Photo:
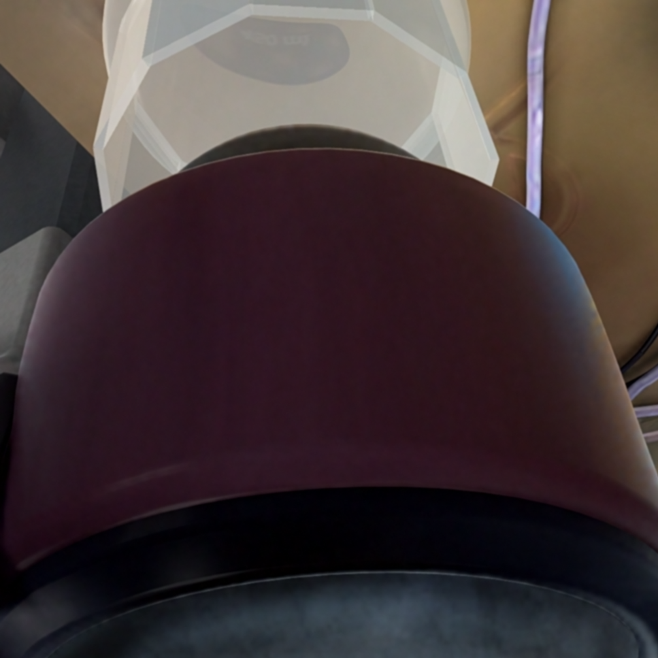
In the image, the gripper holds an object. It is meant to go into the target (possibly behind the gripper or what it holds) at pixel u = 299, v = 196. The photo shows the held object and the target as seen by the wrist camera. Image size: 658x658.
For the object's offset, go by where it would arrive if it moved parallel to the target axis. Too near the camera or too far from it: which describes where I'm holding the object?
Too far from it.
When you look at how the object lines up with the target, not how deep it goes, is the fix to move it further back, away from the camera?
No
